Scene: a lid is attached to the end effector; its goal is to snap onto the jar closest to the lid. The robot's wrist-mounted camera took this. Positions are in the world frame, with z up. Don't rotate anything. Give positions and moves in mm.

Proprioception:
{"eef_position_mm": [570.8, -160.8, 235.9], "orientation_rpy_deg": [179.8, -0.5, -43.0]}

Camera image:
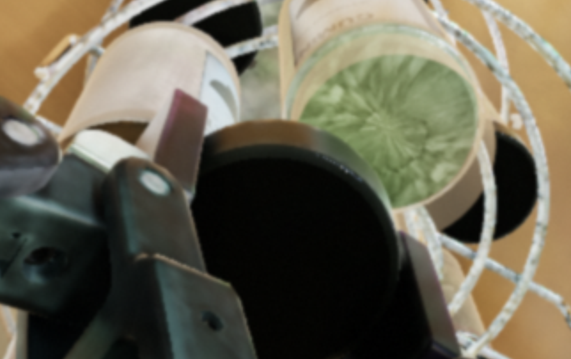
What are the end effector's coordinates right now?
[570.8, -160.8, 235.9]
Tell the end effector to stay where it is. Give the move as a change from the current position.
[0.0, 0.0, 0.0]
